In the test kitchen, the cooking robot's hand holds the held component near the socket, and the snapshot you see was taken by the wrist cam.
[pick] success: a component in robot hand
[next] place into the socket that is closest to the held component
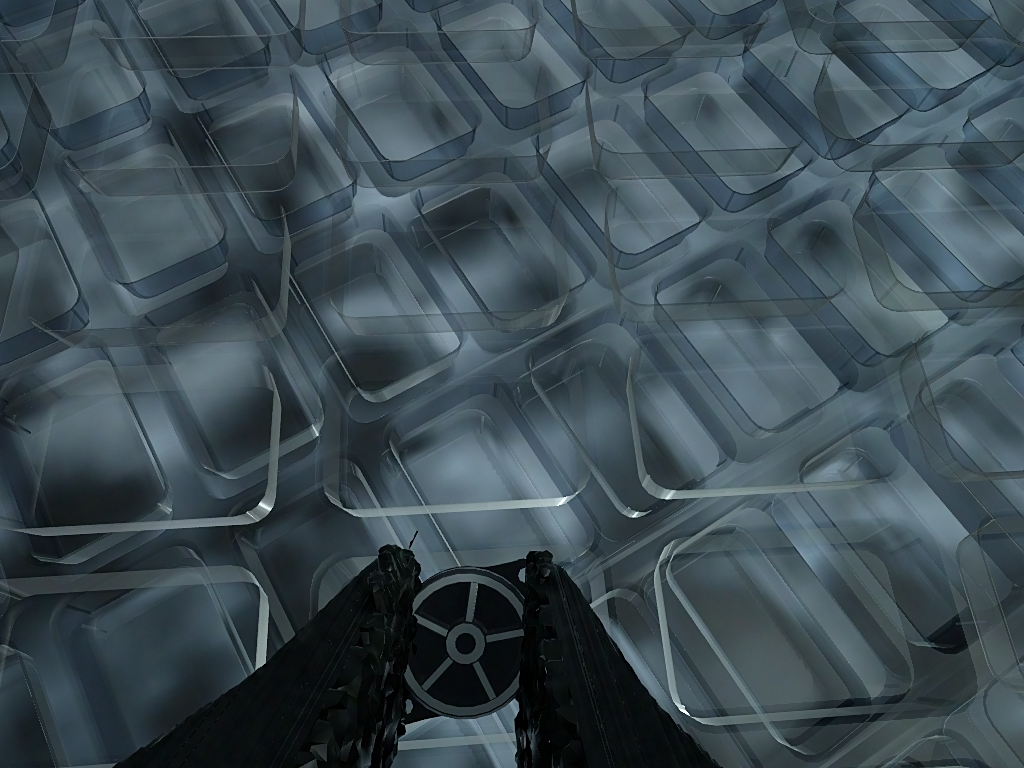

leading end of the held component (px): (467, 637)
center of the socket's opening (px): (464, 642)
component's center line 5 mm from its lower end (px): (466, 641)
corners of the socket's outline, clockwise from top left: (316, 556), (602, 538), (625, 734), (309, 759)
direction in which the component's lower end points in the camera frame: [-0.03, 0.21, 0.98]
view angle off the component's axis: 7 degrees
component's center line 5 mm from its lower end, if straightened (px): (466, 633)
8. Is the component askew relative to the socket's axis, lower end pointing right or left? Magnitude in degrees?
1 degree right
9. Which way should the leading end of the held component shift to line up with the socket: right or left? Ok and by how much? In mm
0.4 mm left
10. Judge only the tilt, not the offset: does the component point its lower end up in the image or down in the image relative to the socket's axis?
up
